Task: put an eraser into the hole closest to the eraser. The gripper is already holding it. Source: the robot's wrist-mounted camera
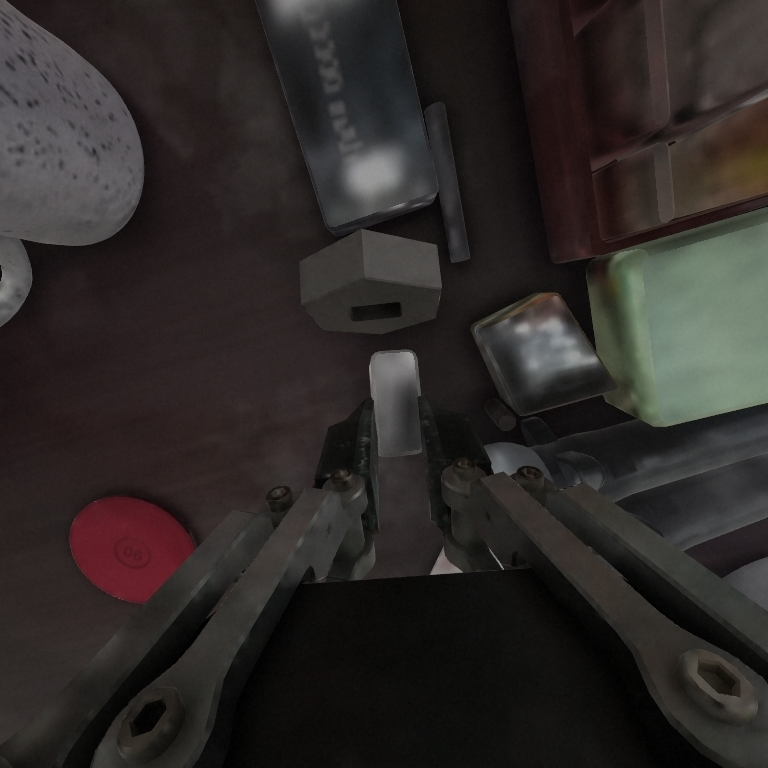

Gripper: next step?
Roll the eraser 10.1 deg counterclockwise, as seen from its rear end. Move the eraser 0.6 cm left and 0.4 cm farther from the camera. Then slide it straight in.
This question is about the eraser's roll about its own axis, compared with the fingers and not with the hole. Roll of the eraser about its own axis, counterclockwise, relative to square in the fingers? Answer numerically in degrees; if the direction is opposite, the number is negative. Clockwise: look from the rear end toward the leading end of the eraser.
-7.7
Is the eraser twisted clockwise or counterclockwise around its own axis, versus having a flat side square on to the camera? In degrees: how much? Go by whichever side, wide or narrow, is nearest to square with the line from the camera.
clockwise, 8.0 deg
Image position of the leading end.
(391, 353)
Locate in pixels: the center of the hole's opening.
(375, 312)
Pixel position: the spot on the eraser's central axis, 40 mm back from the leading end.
(400, 450)
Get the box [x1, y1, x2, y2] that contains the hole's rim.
[345, 301, 402, 322]
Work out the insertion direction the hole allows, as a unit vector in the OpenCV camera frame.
[-0.08, -0.98, 0.16]
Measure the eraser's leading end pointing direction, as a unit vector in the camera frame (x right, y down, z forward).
[-0.08, -0.98, 0.18]
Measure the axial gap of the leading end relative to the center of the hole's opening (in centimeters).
2.0 cm
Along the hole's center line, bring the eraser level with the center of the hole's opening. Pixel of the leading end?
(387, 307)
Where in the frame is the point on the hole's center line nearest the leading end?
(378, 357)
